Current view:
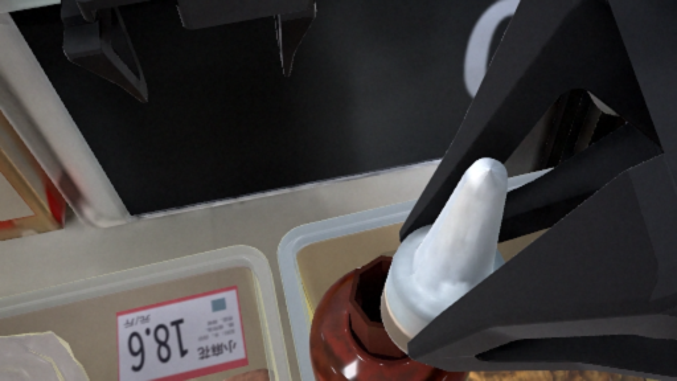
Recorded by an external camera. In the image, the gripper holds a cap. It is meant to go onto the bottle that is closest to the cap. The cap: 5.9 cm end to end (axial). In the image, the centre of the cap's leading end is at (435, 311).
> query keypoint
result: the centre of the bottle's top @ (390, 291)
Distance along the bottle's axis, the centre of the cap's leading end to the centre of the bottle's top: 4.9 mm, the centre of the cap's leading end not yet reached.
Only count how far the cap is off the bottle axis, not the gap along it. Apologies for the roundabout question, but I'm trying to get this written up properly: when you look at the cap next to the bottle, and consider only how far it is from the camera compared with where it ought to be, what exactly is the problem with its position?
It's too close to the camera
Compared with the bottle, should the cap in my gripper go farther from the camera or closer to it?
It should go farther from the camera.
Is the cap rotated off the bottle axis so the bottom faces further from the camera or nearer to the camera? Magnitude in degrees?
nearer, 2°
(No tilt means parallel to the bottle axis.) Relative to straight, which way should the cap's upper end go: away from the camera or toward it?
Its upper end should go toward the camera.
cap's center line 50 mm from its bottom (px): (480, 196)
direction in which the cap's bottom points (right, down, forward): [-0.05, 0.58, 0.81]
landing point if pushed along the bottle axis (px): (434, 319)
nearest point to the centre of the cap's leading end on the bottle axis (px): (390, 283)
